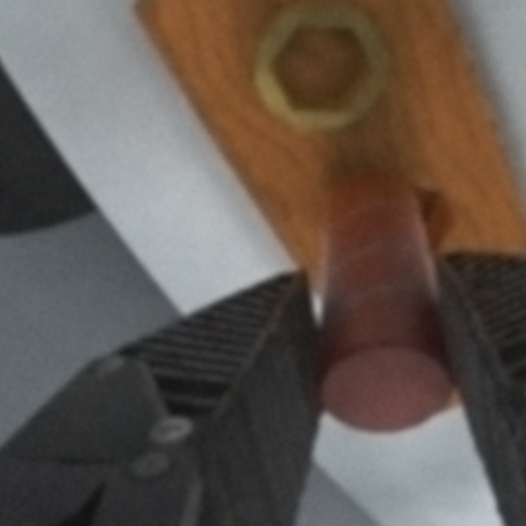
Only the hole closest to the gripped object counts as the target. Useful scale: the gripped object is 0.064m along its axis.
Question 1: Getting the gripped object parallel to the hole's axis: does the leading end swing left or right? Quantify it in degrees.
4 degrees left
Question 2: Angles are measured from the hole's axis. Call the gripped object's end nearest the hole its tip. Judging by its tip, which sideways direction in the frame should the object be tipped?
Left
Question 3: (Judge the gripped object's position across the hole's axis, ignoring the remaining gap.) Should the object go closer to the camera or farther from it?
Farther
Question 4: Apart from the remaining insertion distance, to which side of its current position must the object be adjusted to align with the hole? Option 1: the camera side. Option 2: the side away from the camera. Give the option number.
2
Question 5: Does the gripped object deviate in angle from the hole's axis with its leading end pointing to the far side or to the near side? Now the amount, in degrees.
6 degrees to the far side
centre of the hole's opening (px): (404, 225)
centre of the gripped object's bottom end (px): (371, 210)
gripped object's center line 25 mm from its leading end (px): (375, 266)
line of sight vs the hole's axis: 38 degrees
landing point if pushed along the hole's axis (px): (367, 197)
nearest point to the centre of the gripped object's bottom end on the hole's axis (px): (409, 238)
